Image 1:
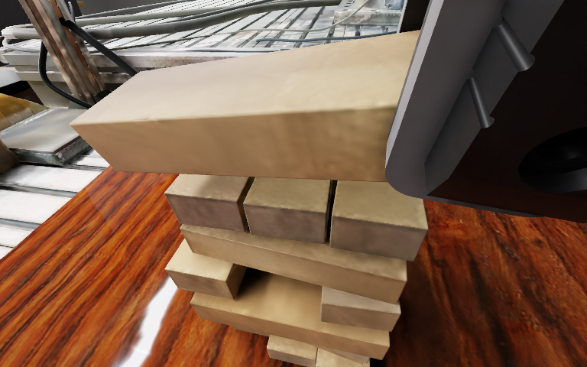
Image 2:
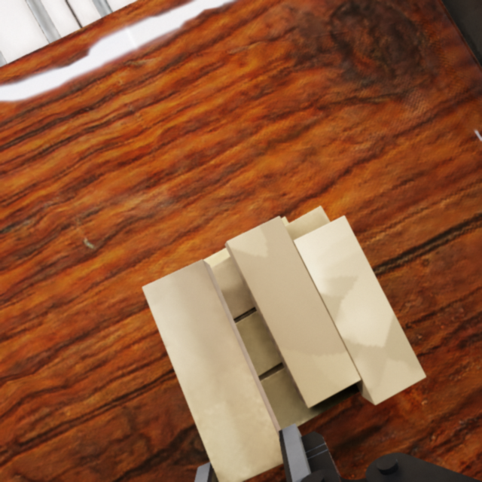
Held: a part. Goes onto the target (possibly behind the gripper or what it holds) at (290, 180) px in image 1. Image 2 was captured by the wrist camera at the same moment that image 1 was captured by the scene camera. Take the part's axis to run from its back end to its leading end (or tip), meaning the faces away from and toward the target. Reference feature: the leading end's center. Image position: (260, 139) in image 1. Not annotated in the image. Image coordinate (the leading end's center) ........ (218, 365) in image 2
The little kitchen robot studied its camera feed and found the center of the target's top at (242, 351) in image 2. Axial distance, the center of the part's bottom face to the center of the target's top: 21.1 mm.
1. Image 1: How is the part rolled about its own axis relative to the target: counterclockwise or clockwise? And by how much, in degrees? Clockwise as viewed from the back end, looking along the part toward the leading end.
counterclockwise, 0.2 degrees
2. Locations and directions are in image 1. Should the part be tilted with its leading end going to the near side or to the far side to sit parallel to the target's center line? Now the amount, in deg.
near side, 4.1 degrees
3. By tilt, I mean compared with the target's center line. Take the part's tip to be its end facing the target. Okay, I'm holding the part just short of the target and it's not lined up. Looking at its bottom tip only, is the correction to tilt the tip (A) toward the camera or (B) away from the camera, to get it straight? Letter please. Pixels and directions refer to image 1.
A
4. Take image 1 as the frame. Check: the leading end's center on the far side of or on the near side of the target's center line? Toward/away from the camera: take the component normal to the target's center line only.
near side
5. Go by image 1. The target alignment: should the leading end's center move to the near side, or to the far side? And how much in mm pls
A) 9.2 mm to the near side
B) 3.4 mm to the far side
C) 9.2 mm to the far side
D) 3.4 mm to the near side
C
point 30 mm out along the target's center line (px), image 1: (283, 85)
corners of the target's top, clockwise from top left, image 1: (268, 153), (337, 162), (321, 216), (236, 200)
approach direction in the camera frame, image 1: [0.05, 0.76, 0.65]
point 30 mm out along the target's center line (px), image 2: (250, 363)
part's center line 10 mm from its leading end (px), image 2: (213, 368)
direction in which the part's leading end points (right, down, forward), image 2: [0.10, 0.18, 0.98]
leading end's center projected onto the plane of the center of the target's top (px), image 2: (216, 356)
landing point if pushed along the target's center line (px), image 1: (270, 202)
